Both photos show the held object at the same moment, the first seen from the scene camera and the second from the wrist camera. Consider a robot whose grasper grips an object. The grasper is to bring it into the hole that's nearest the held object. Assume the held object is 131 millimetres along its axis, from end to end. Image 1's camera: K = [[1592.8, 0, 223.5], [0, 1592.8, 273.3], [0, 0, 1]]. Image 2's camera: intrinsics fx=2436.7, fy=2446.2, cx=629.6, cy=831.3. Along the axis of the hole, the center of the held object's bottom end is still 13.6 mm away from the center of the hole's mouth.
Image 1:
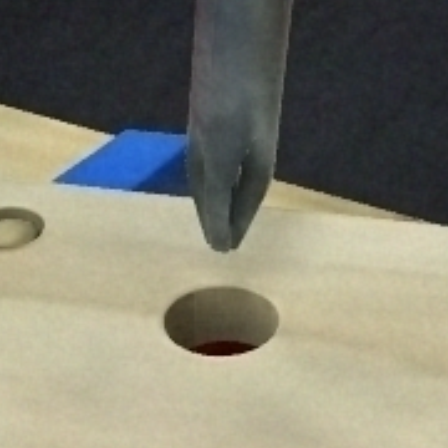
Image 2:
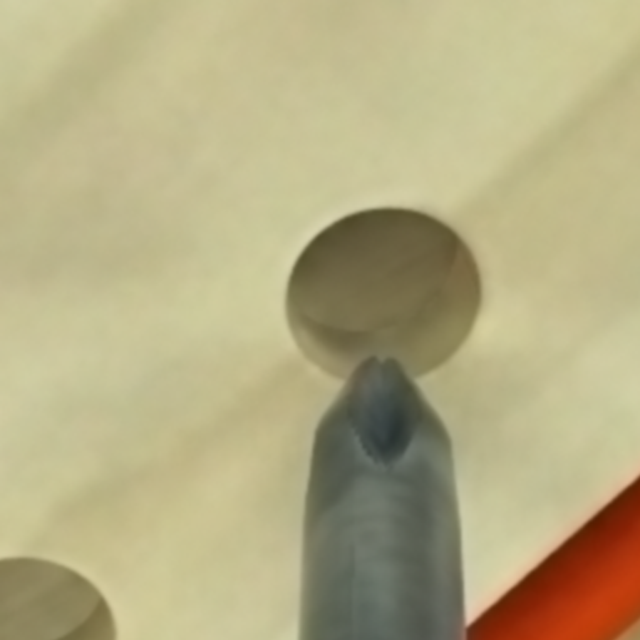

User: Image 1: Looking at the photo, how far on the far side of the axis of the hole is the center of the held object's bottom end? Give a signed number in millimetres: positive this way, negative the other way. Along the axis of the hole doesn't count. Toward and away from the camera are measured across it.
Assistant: -2.6
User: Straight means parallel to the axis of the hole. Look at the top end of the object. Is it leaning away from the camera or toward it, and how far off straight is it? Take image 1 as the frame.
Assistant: Toward the camera, 8 degrees
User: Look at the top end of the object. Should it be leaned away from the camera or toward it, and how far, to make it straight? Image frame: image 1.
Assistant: Away from the camera, 8 degrees
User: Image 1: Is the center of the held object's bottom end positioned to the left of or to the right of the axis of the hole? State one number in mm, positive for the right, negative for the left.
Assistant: 0.6
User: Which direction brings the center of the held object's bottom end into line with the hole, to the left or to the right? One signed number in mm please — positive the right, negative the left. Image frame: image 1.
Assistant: -0.6
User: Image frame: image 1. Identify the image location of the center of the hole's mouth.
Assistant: [221, 319]
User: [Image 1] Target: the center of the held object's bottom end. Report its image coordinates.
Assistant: [223, 243]
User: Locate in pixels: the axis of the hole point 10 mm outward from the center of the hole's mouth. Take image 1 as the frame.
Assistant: [219, 255]
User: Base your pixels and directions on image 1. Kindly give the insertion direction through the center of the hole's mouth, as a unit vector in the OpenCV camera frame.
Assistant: [0.03, 0.81, 0.58]
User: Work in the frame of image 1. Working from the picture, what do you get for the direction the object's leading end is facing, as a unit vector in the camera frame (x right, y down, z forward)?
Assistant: [-0.07, 0.73, 0.68]
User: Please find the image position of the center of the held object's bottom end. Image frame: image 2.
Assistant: [381, 380]
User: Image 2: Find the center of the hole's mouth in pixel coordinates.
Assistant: [384, 300]
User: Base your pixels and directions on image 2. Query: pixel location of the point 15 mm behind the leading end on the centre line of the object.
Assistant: [381, 492]
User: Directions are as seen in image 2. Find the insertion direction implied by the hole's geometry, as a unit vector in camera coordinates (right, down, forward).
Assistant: [-0.24, -0.62, 0.75]
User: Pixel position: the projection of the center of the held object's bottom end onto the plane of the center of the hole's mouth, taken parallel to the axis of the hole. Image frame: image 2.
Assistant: [351, 292]
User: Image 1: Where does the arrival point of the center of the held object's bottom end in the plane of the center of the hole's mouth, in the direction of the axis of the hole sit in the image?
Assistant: [226, 331]
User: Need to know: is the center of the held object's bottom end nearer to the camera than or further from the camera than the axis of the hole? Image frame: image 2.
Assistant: Nearer
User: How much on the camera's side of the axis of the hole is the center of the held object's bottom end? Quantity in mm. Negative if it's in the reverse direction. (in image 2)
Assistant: 1.5
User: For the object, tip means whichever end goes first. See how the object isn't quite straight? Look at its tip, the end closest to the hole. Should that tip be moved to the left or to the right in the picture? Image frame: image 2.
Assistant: Left
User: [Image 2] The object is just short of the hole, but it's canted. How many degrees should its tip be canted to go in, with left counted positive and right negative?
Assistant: +9°
